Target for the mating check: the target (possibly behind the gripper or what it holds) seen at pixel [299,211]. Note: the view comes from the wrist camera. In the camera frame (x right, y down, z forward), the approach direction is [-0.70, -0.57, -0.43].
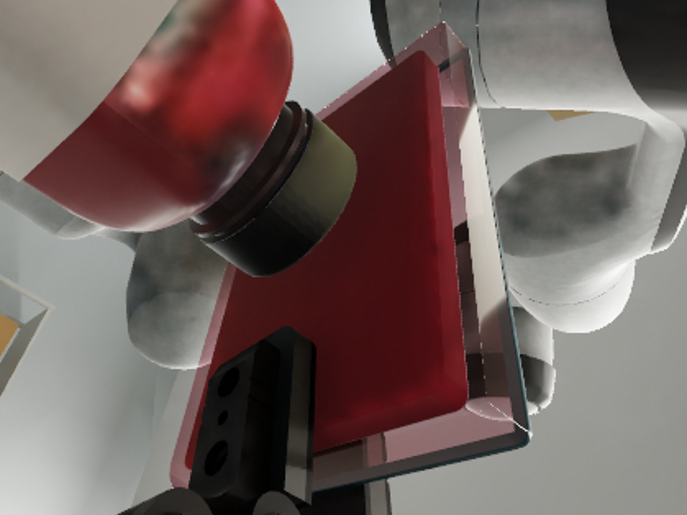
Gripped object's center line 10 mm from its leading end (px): (345, 248)
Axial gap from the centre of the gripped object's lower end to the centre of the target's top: 7.0 mm
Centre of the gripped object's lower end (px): (320, 227)
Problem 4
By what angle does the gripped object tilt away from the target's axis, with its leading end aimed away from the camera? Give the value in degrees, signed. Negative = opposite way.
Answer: 0
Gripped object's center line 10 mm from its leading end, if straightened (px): (345, 248)
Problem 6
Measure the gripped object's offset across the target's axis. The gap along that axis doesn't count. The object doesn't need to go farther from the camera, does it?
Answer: Yes, it does.
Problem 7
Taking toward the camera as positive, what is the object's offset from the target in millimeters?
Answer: 1.7 mm
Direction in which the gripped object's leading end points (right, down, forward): [-0.70, -0.57, -0.43]
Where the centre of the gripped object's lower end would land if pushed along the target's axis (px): (302, 212)
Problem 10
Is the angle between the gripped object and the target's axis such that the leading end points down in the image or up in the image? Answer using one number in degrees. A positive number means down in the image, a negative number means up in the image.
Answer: 0
